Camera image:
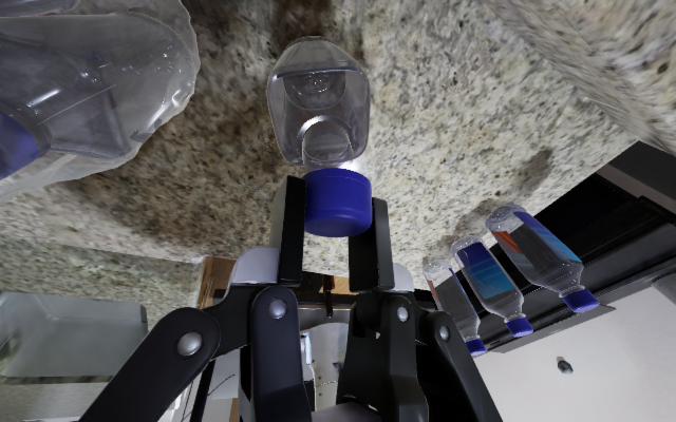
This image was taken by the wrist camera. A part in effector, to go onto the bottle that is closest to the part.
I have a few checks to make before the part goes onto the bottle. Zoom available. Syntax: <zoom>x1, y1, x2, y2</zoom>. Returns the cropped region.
<zoom>250, 100, 420, 270</zoom>
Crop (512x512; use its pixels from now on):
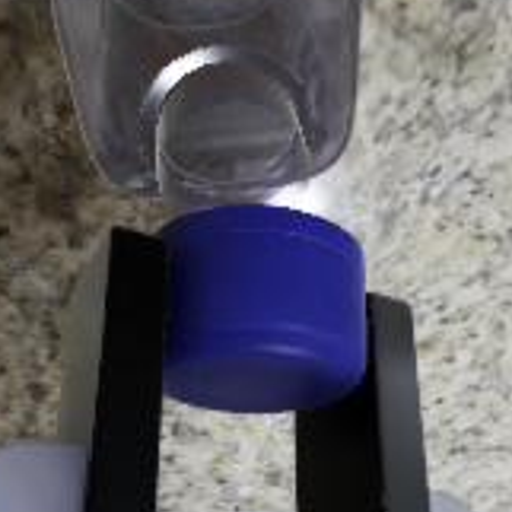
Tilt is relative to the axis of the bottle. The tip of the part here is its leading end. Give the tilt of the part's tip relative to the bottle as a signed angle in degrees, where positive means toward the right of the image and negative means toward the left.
+9.9°
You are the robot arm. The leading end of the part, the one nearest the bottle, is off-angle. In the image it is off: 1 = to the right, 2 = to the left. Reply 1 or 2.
1
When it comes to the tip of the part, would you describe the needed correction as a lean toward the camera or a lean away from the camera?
Away
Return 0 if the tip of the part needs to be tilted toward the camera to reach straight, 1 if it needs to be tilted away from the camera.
1
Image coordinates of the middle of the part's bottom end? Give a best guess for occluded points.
(254, 263)
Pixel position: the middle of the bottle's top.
(234, 176)
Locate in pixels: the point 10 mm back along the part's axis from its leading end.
(252, 328)
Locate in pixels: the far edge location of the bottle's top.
(245, 239)
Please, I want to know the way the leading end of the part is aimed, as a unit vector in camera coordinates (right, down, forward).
[0.02, -0.92, 0.39]
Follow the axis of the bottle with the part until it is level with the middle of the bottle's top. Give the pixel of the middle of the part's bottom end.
(238, 175)
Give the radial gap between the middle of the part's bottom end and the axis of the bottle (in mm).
1
